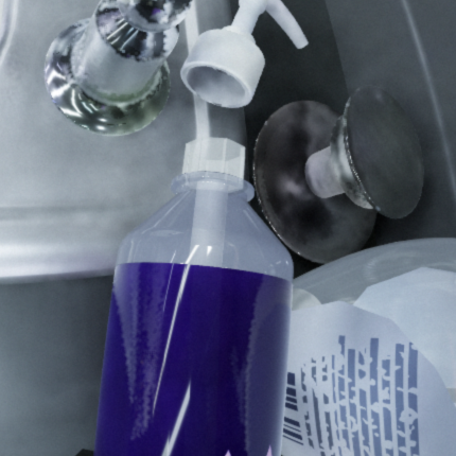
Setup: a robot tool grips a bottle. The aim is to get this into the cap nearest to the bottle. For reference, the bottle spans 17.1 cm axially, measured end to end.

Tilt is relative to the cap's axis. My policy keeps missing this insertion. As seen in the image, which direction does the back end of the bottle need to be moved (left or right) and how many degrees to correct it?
Left, 15 degrees

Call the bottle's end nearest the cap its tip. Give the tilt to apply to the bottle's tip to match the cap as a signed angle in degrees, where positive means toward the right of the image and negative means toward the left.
+15°

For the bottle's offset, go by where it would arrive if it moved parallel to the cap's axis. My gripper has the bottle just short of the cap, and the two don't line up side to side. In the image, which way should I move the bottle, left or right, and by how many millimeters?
Left, 8 mm
